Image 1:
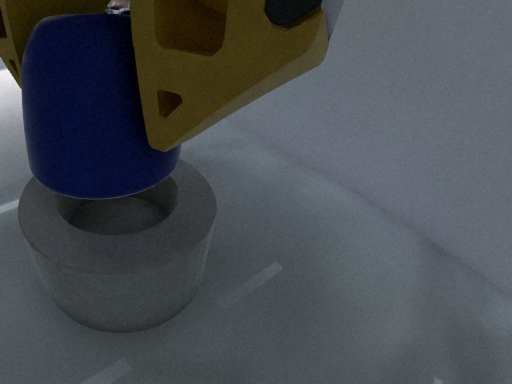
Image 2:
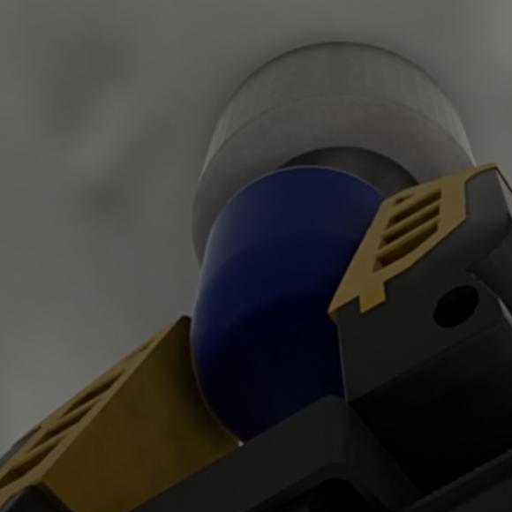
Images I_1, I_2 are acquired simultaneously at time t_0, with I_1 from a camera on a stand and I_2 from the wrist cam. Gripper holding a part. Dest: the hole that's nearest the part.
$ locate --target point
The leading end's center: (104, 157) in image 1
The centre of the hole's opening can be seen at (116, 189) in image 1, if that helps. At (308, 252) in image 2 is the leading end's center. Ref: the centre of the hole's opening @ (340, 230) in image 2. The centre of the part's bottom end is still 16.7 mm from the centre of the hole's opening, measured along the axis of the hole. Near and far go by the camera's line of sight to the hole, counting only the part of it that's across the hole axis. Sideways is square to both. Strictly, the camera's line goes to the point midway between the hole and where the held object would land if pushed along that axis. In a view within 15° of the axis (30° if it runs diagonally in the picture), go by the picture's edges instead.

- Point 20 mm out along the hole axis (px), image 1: (116, 135)
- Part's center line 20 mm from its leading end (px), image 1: (106, 87)
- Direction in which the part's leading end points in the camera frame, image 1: [-0.24, 0.83, 0.50]
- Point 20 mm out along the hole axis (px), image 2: (341, 282)
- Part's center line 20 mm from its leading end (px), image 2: (307, 311)
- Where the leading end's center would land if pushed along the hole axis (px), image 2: (310, 211)
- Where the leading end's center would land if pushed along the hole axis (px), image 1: (106, 204)

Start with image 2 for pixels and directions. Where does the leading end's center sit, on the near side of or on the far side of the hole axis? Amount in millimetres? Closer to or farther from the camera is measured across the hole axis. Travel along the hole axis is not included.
5 mm to the near side
